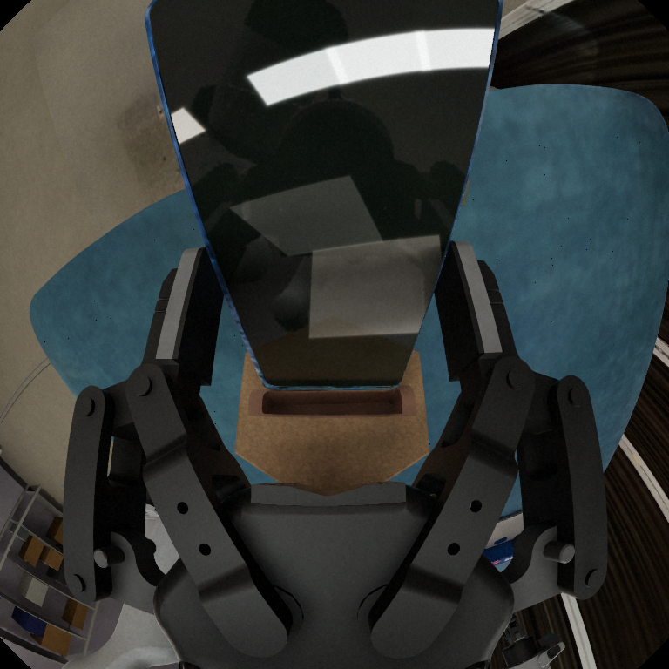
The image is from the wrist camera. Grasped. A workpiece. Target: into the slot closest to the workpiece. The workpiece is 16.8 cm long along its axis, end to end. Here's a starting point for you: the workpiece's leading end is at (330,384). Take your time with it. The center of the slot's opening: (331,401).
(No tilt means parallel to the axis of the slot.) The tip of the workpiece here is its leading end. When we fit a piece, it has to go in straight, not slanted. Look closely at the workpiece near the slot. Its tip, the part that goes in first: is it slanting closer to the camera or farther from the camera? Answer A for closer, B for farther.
A
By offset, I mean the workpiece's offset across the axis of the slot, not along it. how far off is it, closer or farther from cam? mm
farther, 8.1 mm
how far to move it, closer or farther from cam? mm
closer, 8.1 mm
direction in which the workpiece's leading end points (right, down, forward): [0.00, 0.58, 0.81]
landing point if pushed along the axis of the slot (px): (330,387)
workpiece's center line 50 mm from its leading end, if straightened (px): (329,340)
